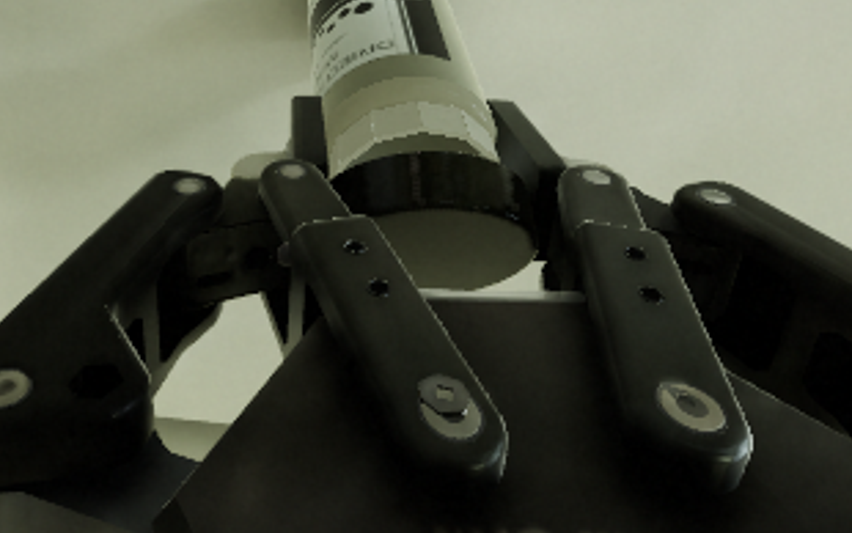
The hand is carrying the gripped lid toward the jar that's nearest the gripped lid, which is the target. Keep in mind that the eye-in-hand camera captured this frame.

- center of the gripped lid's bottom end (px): (418, 206)
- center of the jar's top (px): (415, 193)
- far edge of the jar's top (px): (427, 248)
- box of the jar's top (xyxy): [329, 128, 503, 249]
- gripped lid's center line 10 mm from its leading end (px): (423, 250)
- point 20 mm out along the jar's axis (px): (431, 267)
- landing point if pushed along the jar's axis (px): (413, 185)
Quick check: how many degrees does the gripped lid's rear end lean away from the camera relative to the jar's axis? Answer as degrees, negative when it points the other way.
+14
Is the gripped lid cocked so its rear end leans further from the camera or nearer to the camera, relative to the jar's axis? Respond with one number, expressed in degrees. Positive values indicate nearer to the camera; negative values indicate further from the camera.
-14
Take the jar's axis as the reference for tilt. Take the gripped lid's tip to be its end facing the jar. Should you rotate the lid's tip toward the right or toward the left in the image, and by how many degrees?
Toward the left, 5°
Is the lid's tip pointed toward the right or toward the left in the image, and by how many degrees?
Toward the right, 5°
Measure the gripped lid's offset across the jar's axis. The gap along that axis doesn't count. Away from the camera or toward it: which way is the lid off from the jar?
toward
